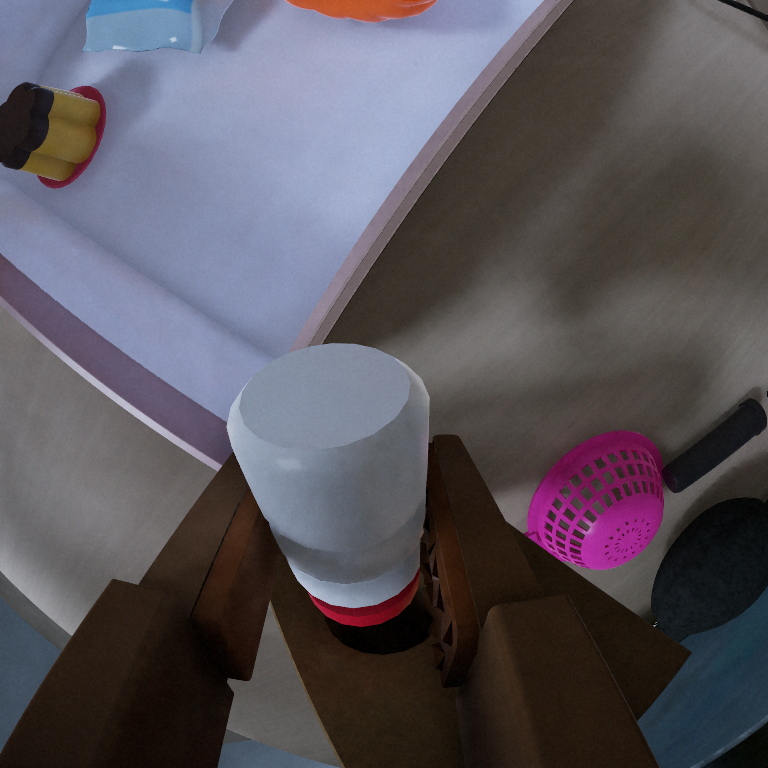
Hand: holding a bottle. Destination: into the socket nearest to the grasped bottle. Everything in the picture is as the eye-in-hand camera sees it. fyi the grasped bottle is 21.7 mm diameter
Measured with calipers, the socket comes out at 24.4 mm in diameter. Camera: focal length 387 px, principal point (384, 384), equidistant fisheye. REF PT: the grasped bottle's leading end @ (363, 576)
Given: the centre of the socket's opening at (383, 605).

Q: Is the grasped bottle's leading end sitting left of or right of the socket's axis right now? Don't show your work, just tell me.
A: left
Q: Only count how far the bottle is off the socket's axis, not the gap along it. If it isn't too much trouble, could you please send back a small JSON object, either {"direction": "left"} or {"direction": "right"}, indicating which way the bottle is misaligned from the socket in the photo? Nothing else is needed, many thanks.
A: {"direction": "left"}
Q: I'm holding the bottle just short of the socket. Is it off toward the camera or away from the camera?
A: It's off toward the camera.
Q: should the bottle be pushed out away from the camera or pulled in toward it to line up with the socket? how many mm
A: pushed out away from the camera, 1 mm
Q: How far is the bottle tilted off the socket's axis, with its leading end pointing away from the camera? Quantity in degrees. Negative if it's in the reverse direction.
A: 17
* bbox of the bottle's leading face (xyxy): [307, 530, 419, 628]
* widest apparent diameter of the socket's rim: 120 px
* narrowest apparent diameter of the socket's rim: 89 px
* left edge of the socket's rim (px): (323, 611)
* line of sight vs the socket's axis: 38°
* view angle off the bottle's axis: 26°
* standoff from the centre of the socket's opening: 11 mm
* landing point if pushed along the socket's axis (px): (368, 610)
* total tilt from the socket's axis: 17°
